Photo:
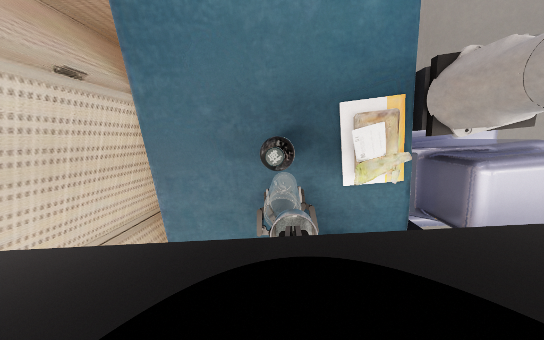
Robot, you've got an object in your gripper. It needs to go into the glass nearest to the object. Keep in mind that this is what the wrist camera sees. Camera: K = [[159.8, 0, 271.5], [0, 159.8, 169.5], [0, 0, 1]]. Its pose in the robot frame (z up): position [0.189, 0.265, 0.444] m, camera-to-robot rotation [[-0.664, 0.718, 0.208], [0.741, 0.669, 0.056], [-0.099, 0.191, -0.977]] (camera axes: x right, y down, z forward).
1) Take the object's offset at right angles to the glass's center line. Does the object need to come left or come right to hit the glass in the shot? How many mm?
Left, 16 mm
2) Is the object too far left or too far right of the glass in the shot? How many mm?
Right, 16 mm
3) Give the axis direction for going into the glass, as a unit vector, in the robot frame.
[0.00, 0.00, -1.00]
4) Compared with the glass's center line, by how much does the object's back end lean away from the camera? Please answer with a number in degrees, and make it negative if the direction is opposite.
-6
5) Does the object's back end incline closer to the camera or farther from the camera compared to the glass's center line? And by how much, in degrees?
Closer, 6 degrees
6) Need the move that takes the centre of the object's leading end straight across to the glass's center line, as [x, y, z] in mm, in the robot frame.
[24.1, 0.1, 0.0]
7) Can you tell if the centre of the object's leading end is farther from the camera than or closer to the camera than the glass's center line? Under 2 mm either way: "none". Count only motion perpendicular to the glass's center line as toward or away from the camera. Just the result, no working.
Closer
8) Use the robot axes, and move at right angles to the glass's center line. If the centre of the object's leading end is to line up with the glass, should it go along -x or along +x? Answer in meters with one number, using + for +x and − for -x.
+0.024
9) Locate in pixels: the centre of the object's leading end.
(293, 227)
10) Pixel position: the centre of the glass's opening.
(282, 214)
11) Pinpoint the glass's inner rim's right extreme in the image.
(298, 214)
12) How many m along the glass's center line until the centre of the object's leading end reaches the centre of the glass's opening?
Can't tell exactly at this size: roughly 0.059 to 0.088 m. A closer look would settle it.
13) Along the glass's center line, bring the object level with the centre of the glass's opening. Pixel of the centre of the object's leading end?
(292, 204)
